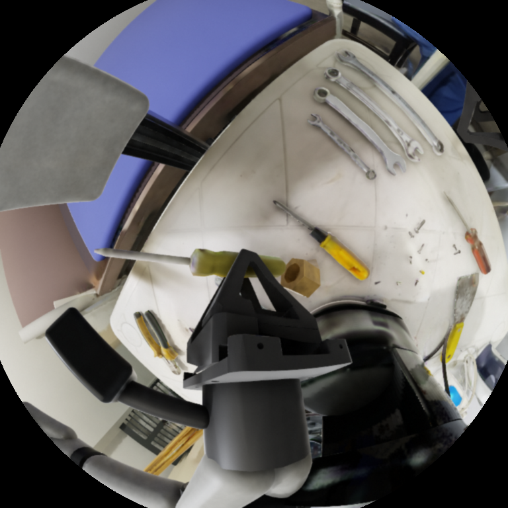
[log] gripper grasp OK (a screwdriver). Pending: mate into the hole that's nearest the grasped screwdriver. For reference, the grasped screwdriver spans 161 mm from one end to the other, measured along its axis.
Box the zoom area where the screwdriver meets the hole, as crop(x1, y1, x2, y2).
crop(230, 230, 330, 330)
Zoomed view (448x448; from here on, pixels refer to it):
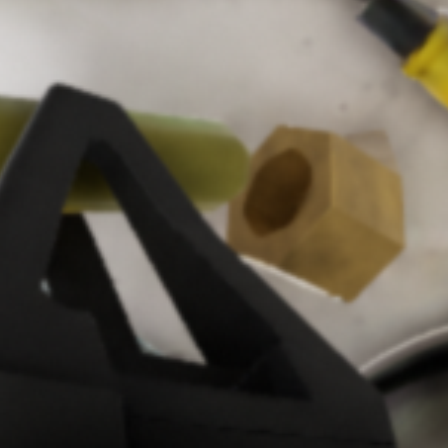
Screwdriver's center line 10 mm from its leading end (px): (198, 165)
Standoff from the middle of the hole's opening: 14.3 mm
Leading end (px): (232, 167)
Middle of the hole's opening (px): (277, 192)
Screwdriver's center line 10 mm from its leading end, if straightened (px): (199, 148)
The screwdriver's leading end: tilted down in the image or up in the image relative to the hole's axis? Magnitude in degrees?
18.2° up
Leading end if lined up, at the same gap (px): (232, 167)
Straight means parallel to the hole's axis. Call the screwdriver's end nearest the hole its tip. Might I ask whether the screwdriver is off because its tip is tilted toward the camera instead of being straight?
No
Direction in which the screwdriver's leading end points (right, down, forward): [0.82, 0.09, 0.56]
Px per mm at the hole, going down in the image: 4.4
